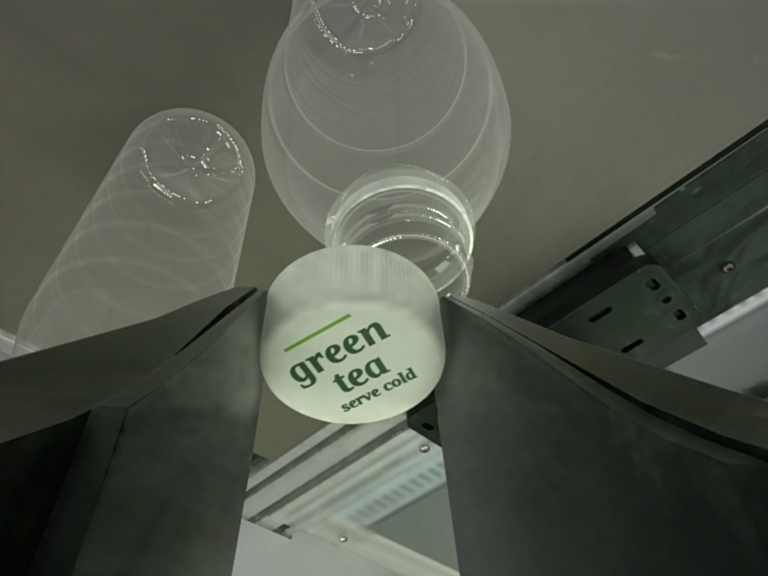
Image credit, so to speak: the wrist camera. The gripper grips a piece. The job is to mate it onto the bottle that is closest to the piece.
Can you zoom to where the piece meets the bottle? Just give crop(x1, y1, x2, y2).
crop(130, 10, 550, 430)
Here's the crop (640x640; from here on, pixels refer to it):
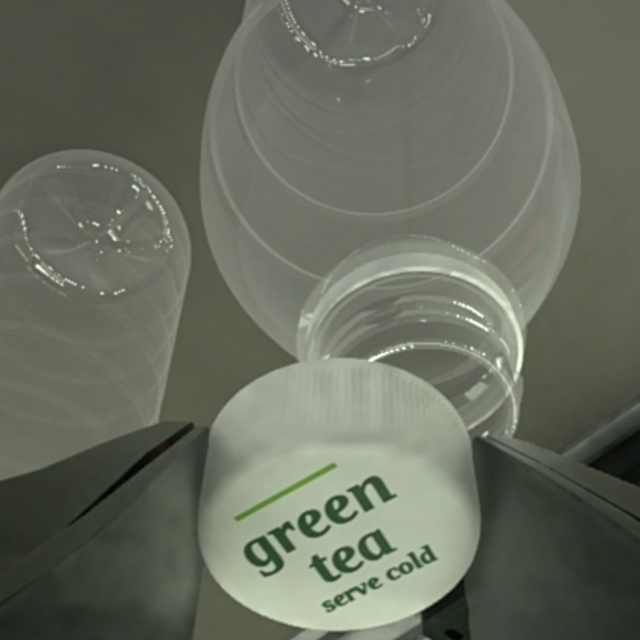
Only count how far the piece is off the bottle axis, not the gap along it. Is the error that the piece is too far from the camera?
No
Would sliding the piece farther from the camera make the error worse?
No
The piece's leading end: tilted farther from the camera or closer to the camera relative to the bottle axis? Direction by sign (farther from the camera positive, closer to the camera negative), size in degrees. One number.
1
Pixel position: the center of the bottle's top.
(422, 420)
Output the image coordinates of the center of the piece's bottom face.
(339, 466)
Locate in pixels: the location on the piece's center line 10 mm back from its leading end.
(340, 528)
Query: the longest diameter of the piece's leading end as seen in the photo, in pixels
266 px
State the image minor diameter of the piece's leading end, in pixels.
199 px
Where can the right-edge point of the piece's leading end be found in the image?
(471, 455)
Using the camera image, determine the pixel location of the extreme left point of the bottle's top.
(323, 428)
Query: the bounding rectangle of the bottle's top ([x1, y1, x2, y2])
[324, 339, 519, 491]
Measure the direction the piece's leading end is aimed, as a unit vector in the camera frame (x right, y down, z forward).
[-0.05, -0.63, 0.78]
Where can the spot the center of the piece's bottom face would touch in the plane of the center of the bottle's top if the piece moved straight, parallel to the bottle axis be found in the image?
(337, 406)
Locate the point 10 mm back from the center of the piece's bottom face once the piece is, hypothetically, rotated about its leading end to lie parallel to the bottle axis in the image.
(341, 529)
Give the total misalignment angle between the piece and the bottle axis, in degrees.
1°
